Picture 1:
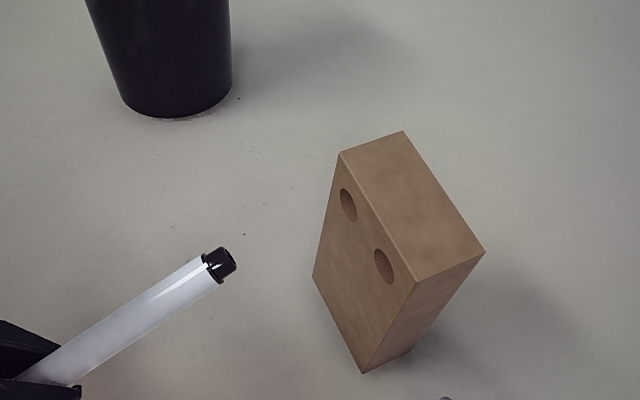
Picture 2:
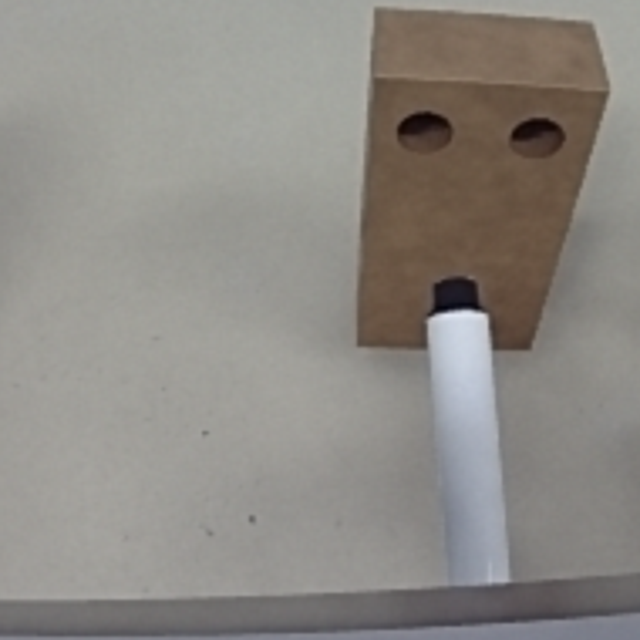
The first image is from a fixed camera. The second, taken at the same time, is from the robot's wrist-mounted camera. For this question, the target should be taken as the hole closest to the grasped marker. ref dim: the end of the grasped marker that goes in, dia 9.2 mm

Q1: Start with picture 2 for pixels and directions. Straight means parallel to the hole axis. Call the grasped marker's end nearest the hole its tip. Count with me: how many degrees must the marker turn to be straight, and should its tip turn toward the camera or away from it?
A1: 22 degrees, away from the camera.
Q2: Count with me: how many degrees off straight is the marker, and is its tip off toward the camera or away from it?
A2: 22 degrees, toward the camera.
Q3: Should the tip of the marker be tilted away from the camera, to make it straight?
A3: Yes
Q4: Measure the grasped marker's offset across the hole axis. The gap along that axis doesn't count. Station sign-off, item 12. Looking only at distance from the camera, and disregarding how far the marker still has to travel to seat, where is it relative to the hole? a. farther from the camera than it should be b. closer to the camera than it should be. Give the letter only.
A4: b
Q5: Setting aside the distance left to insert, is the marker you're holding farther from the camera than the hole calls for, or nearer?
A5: Nearer
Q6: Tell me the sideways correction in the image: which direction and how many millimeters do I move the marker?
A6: Left, 3.3 mm
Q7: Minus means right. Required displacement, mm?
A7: 3.3 mm
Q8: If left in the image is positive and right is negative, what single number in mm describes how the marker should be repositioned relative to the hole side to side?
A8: +3.3 mm
